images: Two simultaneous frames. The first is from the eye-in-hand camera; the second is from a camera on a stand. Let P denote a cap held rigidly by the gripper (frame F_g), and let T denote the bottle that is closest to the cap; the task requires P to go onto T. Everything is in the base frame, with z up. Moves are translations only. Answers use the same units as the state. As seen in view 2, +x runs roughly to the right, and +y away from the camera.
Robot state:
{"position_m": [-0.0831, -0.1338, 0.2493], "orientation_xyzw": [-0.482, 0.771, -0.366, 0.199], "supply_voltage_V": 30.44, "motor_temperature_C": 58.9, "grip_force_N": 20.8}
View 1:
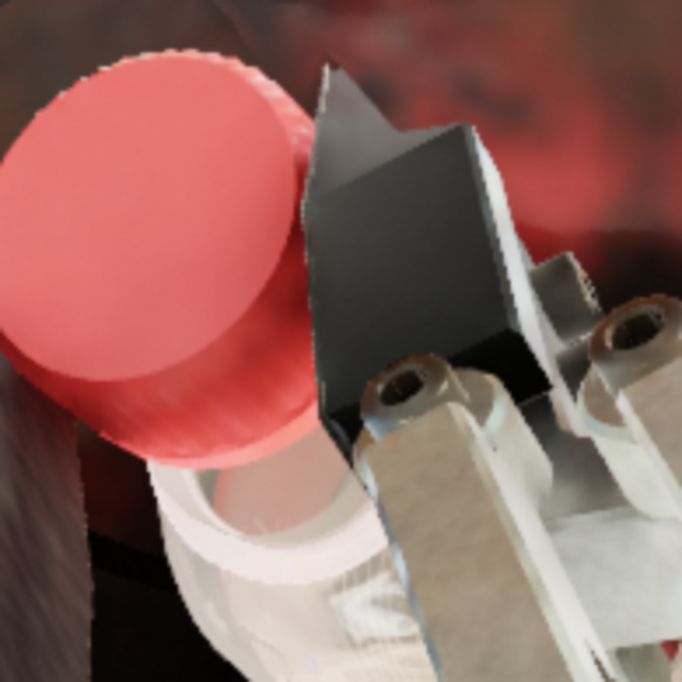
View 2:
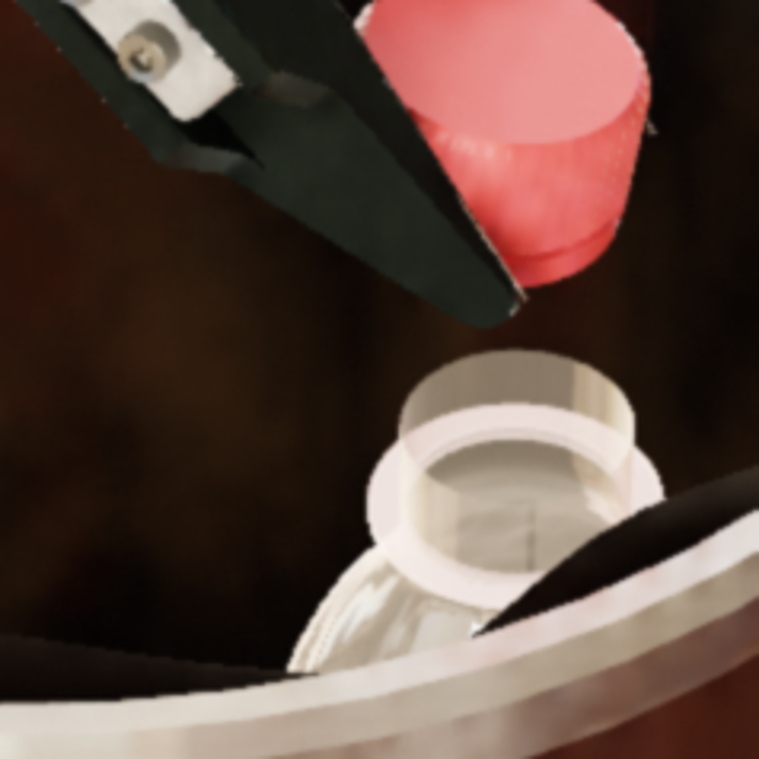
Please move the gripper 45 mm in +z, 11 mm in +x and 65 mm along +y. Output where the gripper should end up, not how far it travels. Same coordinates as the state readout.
[-0.0721, -0.0688, 0.2943]

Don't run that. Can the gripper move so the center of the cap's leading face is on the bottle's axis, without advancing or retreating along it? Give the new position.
[-0.0775, -0.1261, 0.2493]
